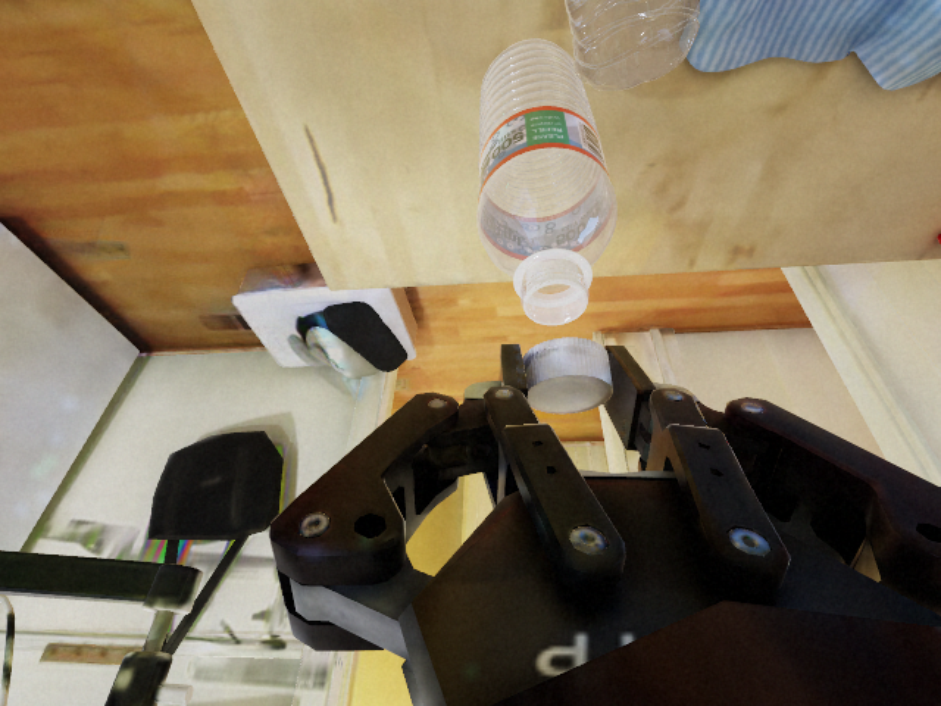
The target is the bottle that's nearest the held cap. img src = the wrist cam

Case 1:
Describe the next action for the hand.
Swing the held cap's rear end 5 deg to the near side, pivoting on its leading end. Shift the held cap 0.1 cm left. Then push it straight on.
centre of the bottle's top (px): (555, 304)
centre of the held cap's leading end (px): (563, 360)
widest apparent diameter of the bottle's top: 65 px
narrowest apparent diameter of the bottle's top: 43 px
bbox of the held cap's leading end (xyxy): [521, 336, 607, 380]
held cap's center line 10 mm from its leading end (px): (566, 384)
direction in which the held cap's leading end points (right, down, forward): [0.01, -0.84, 0.54]
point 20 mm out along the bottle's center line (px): (559, 344)

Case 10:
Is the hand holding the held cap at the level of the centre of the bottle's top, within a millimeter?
no
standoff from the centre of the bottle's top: 2.7 cm
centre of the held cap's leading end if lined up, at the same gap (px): (561, 359)
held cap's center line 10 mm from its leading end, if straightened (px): (566, 383)
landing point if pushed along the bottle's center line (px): (557, 305)
